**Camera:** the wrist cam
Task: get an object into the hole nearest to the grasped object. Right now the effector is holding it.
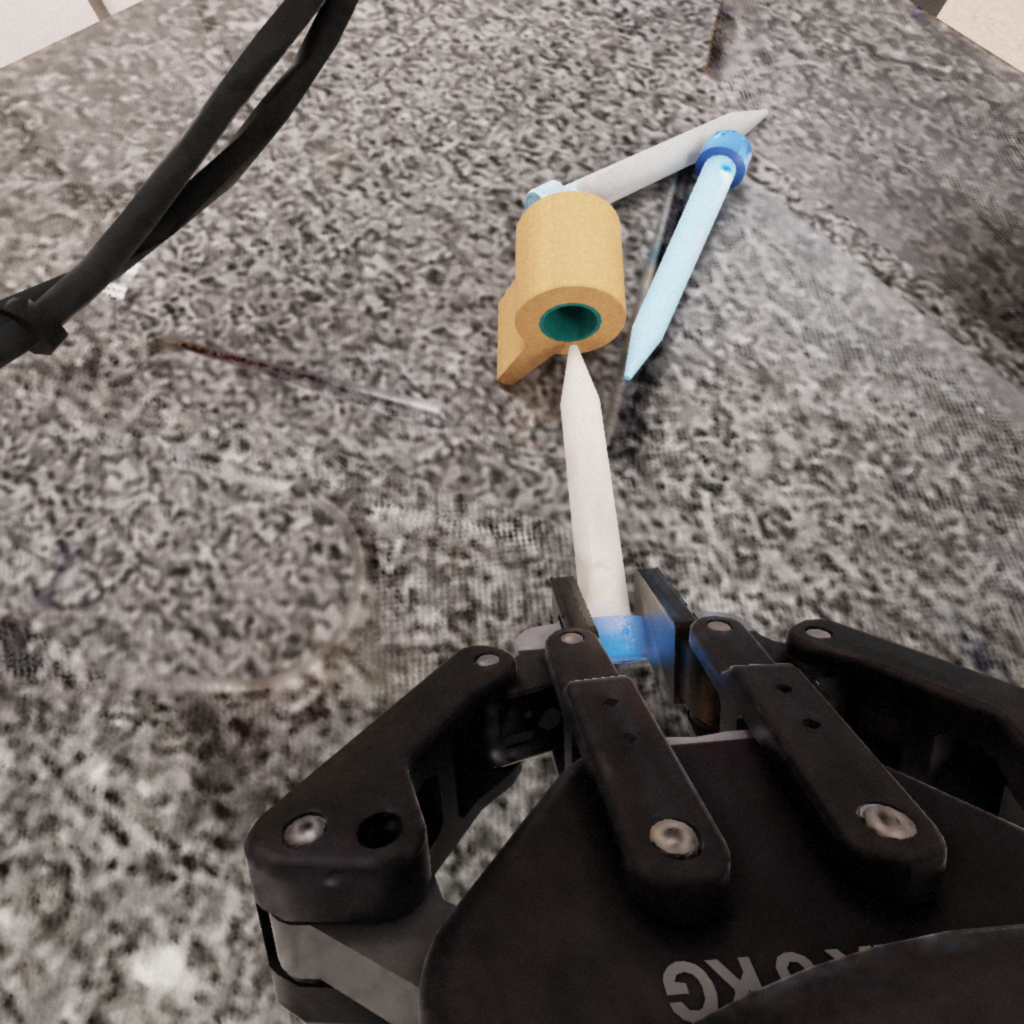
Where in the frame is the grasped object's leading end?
(573, 347)

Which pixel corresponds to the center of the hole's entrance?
(570, 323)

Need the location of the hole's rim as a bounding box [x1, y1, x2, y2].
[542, 305, 597, 339]

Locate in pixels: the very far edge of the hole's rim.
(570, 339)

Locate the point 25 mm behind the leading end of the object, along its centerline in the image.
(581, 410)

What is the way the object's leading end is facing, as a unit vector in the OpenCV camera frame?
[-0.06, -0.94, 0.34]

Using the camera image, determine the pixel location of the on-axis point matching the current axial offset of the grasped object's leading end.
(570, 332)

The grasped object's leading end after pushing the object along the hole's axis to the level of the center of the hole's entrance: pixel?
(573, 338)

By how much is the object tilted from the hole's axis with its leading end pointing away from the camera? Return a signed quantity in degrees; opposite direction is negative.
1

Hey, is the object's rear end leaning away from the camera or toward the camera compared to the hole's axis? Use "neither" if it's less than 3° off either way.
neither

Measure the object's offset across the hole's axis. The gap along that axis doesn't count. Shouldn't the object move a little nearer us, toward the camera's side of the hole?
Yes

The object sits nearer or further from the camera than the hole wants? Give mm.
Further, 8 mm.

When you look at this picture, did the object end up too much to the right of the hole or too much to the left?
right

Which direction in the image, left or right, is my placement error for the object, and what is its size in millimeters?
Right, 1 mm

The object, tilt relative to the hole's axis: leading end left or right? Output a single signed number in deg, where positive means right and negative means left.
-4

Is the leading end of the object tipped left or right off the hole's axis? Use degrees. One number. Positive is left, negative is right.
4

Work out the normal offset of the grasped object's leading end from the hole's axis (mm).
8
